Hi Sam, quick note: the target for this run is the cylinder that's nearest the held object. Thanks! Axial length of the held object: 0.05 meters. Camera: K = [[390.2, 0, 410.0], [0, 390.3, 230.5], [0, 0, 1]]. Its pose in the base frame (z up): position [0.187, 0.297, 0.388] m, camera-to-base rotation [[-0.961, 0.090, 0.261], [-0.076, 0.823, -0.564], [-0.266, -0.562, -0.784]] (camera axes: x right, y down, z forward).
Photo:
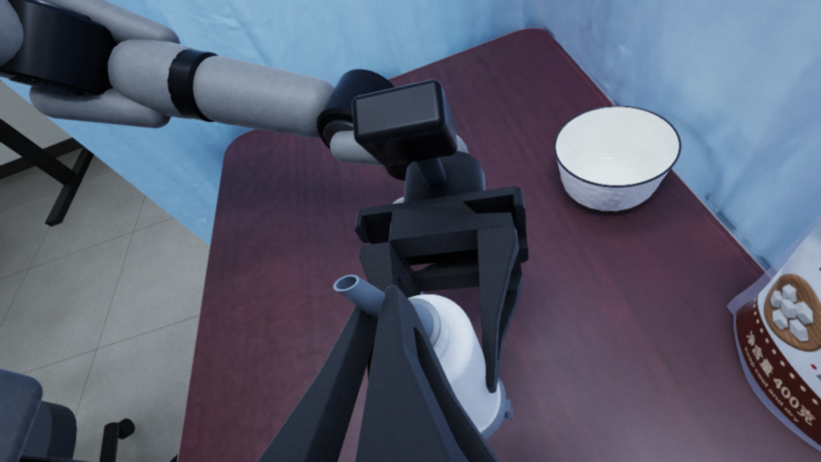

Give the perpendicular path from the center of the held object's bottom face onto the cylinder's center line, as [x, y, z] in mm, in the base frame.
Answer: [2.0, -3.0, 0.0]

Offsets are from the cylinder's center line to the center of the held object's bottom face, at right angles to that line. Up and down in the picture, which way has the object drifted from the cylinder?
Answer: Down

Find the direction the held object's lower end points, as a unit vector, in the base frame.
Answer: [-0.13, -0.10, -0.99]

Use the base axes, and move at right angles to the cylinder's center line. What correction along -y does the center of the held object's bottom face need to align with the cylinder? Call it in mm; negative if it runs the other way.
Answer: 3

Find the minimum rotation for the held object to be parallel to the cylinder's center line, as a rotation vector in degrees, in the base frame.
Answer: [6, -8, 0]

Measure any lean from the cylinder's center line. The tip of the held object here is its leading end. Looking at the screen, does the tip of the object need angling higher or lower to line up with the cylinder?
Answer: Lower

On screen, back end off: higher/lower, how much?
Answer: Lower, 5°

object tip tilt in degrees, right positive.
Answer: 8
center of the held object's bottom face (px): (412, 327)
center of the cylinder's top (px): (412, 326)
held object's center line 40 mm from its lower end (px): (359, 291)
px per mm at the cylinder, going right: 2.5
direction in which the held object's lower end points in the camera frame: [0.40, 0.46, 0.79]
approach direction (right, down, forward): [0.27, 0.56, 0.78]
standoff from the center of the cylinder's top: 7 mm
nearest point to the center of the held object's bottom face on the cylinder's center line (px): (408, 320)
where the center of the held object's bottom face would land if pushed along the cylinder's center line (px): (417, 333)
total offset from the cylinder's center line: 4 mm
